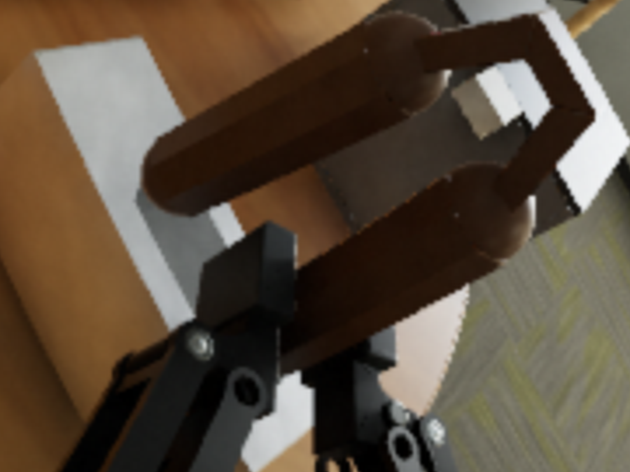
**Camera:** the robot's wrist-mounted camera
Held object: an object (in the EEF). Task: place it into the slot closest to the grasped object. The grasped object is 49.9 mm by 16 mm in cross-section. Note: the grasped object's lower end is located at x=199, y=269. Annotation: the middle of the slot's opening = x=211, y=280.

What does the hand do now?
Shift the object 3 mm down in the image and 8 mm farther from the camera. Then guide it straight in.
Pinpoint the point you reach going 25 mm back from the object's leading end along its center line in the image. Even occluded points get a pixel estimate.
x=291, y=221
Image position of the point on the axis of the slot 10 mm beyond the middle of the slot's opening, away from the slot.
x=243, y=264
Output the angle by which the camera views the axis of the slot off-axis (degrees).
44
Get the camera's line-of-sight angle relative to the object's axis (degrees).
45
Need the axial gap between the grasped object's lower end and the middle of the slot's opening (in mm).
7
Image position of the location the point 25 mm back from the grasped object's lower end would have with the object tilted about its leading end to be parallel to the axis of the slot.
x=287, y=220
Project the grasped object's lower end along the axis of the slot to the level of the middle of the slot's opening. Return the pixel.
x=179, y=280
